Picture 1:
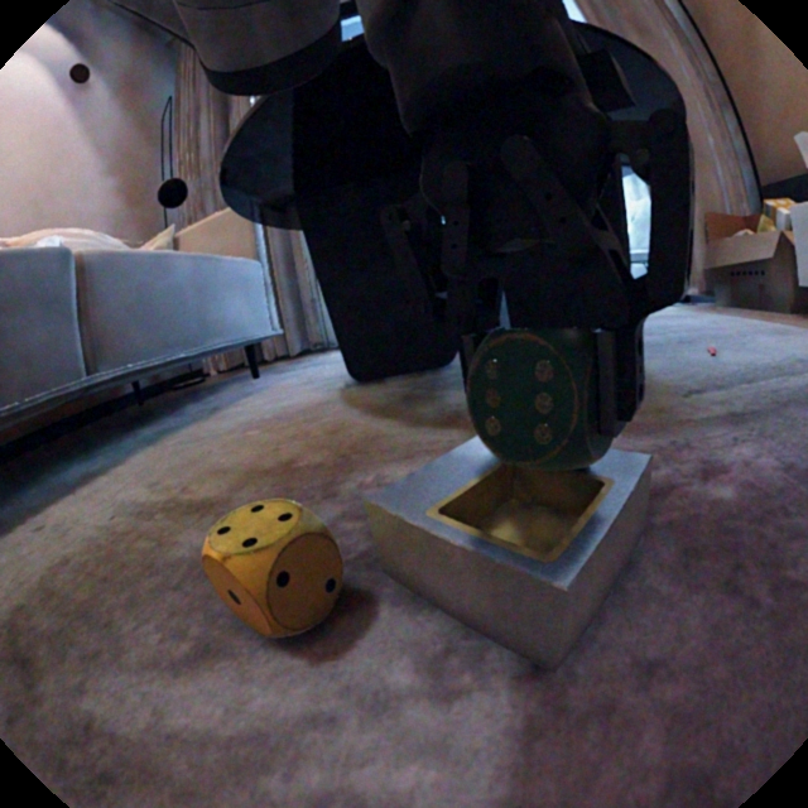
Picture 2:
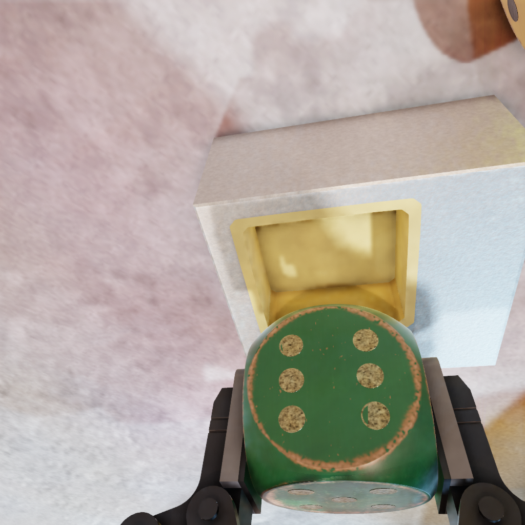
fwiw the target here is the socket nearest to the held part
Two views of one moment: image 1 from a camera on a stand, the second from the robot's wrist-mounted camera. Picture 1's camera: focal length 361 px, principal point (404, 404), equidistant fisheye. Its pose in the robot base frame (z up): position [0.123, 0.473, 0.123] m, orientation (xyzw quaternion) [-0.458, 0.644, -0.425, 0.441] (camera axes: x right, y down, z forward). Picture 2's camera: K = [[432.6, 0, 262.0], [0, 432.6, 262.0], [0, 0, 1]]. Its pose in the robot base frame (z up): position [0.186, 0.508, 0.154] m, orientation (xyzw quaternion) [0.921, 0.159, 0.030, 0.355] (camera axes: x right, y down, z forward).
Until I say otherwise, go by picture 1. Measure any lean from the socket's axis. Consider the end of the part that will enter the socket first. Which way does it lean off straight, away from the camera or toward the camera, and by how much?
Toward the camera, 8°
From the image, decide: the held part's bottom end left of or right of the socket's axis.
Right
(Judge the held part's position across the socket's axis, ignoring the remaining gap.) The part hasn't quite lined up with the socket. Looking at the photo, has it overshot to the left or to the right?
It has overshot to the right.
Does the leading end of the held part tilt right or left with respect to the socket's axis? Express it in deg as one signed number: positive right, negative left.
-5
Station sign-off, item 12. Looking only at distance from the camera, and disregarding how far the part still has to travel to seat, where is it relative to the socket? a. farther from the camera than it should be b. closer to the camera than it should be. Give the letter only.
a
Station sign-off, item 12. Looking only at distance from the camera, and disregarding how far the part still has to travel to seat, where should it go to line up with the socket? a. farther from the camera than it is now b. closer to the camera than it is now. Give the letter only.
b
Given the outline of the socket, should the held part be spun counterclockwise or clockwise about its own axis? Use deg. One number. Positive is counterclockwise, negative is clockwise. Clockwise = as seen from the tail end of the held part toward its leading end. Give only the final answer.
-1
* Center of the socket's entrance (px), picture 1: (524, 498)
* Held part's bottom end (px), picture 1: (547, 452)
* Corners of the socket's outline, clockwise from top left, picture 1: (434, 511), (508, 460), (607, 481), (547, 555)
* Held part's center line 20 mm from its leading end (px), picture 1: (548, 404)
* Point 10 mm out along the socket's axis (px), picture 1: (523, 476)
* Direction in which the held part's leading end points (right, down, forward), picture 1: [0.04, 0.99, 0.15]
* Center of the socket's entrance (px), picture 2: (329, 278)
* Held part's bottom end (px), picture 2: (331, 339)
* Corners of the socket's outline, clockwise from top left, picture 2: (240, 227), (409, 207), (404, 321), (268, 331)
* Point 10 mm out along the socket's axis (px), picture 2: (331, 299)
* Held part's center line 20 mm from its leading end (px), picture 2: (336, 395)
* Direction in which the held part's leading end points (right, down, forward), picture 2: [0.03, -0.78, 0.62]
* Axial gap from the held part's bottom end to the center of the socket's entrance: 1.3 cm
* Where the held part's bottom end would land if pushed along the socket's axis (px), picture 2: (329, 311)
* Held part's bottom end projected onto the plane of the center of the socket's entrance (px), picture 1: (547, 480)
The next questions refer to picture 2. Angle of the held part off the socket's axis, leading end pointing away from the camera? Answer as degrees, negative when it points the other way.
-10
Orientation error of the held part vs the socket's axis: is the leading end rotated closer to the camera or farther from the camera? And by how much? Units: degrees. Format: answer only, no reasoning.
10° closer
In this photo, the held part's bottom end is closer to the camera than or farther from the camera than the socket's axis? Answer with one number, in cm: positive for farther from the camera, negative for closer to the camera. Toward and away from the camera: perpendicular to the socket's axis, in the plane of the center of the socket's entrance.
1.7
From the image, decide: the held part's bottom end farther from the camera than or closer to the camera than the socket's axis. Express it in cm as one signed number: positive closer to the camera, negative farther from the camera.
-1.7
